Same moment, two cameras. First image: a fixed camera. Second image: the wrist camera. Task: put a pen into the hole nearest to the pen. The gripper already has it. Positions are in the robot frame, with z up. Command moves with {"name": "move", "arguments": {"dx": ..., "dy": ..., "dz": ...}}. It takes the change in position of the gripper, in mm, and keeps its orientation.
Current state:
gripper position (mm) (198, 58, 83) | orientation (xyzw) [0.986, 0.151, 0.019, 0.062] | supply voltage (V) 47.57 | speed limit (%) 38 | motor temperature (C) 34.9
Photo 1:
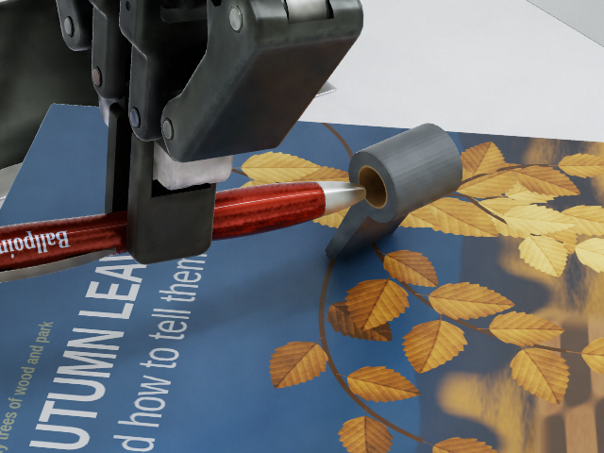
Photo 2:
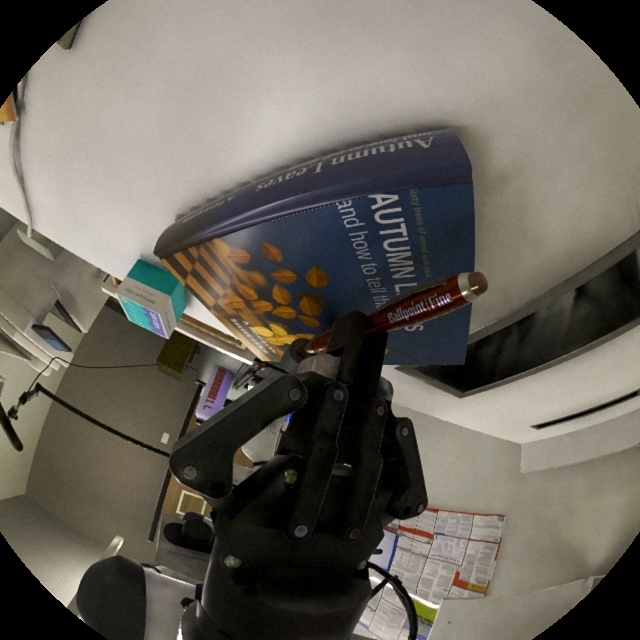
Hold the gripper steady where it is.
{"name": "move", "arguments": {"dx": 0, "dy": 0, "dz": 0}}
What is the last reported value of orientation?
[0.986, 0.151, 0.019, 0.062]
